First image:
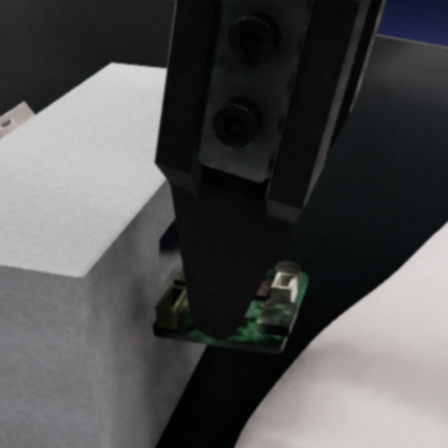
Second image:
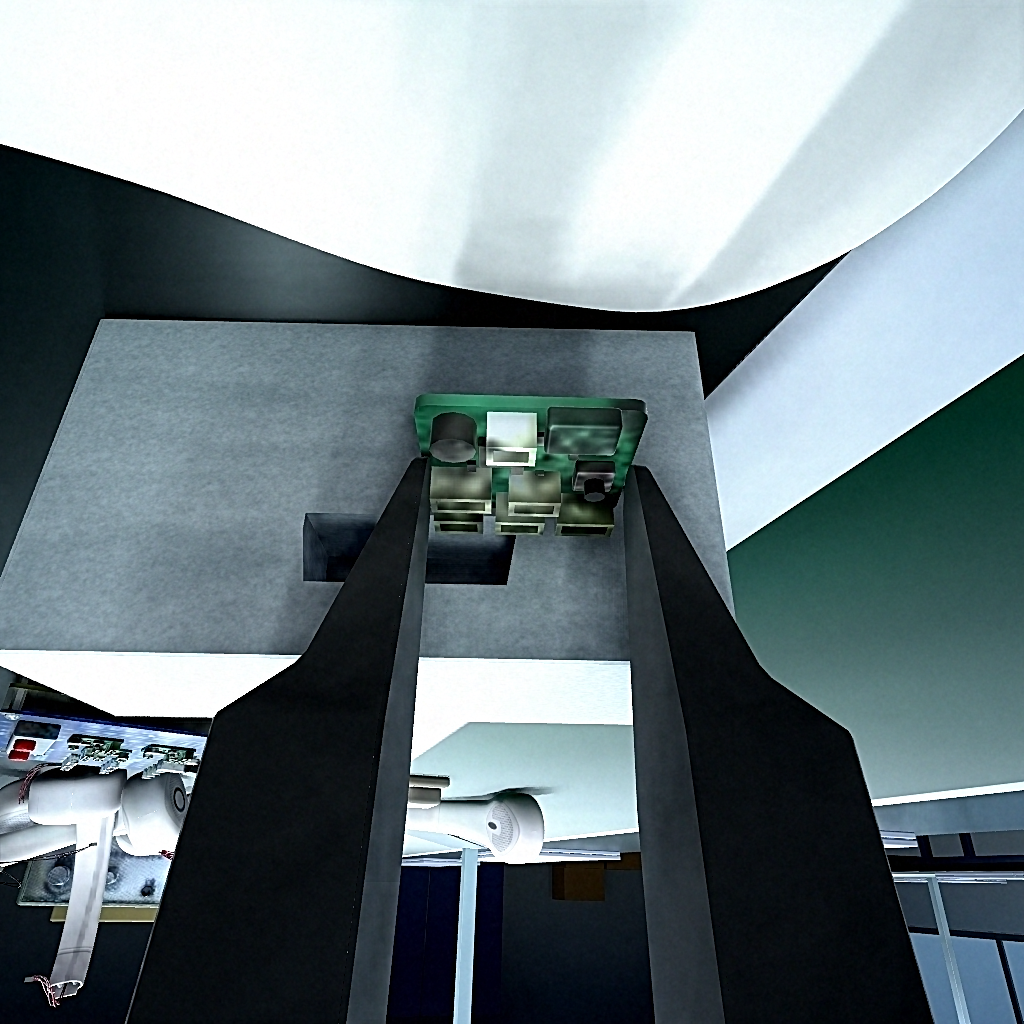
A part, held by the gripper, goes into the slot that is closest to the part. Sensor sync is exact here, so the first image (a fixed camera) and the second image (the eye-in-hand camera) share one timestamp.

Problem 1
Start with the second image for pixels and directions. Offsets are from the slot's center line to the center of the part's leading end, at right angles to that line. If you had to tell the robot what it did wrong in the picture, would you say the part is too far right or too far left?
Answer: I'd say it's too far right.

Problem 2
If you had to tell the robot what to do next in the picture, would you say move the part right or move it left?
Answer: I'd say move it left.

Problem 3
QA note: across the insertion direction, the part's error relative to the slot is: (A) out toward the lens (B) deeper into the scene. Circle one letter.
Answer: B

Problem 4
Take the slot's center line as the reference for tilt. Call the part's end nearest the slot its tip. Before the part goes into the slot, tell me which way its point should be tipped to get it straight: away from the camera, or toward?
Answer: Toward
